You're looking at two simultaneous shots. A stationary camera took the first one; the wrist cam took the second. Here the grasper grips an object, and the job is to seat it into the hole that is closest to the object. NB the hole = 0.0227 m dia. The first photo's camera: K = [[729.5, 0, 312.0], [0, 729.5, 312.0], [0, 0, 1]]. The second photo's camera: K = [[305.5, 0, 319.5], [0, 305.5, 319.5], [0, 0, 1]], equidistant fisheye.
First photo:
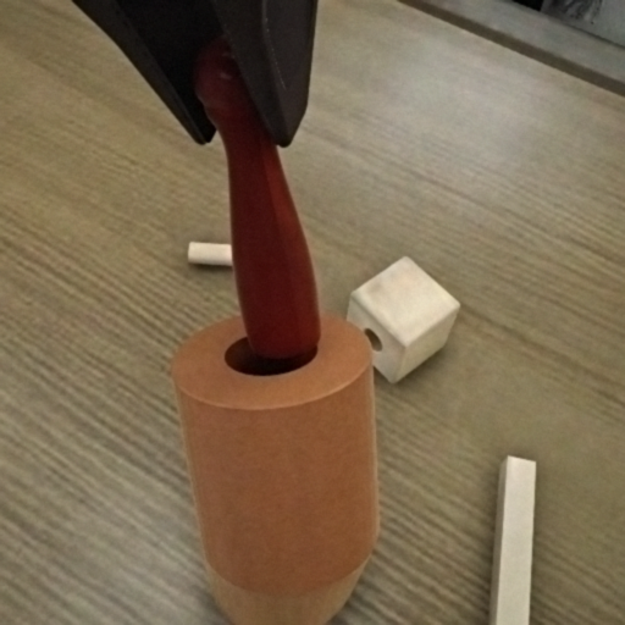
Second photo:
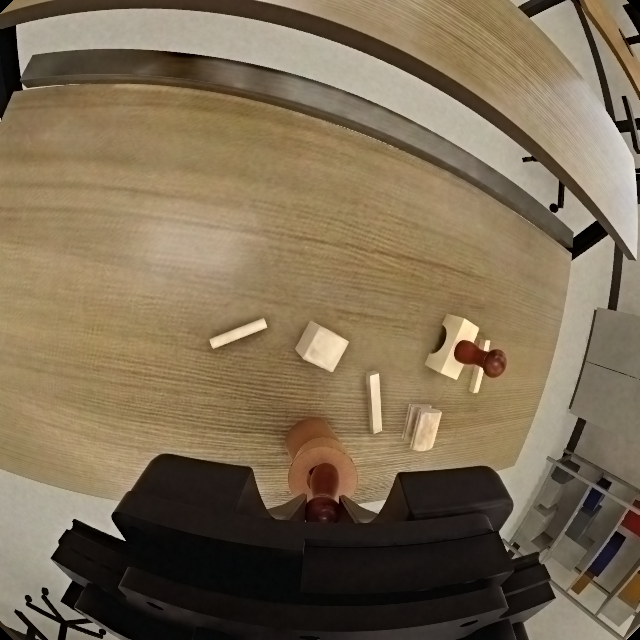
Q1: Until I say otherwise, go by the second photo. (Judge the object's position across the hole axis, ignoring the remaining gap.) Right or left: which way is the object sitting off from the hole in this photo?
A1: right

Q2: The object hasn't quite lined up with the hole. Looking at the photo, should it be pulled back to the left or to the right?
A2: It should be pulled back to the left.

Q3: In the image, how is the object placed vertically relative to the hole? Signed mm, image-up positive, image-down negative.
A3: +4.3 mm

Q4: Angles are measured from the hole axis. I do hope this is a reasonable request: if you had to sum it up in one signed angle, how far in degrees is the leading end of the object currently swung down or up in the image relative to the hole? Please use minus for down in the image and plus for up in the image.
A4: +6°

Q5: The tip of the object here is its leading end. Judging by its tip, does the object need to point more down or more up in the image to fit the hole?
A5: down

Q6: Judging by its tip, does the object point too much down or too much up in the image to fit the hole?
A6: up
